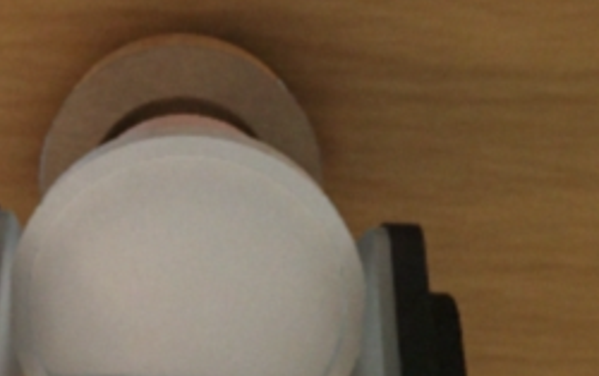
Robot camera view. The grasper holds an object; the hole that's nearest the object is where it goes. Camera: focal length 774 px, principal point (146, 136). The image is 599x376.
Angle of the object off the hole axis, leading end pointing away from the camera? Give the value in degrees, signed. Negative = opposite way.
1

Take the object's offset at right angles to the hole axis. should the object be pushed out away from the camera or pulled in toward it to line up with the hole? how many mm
pushed out away from the camera, 4 mm
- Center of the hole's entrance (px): (180, 186)
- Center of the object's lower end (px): (183, 213)
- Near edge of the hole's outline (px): (175, 96)
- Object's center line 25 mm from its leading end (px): (184, 254)
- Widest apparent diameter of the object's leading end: 202 px
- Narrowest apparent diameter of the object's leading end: 192 px
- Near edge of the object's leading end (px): (178, 114)
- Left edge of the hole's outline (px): (89, 190)
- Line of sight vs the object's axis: 18°
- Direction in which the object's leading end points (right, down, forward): [0.04, -0.21, 0.98]
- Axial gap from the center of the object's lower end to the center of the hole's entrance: 34 mm
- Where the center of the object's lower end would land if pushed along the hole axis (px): (181, 170)
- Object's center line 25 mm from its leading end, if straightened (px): (185, 257)
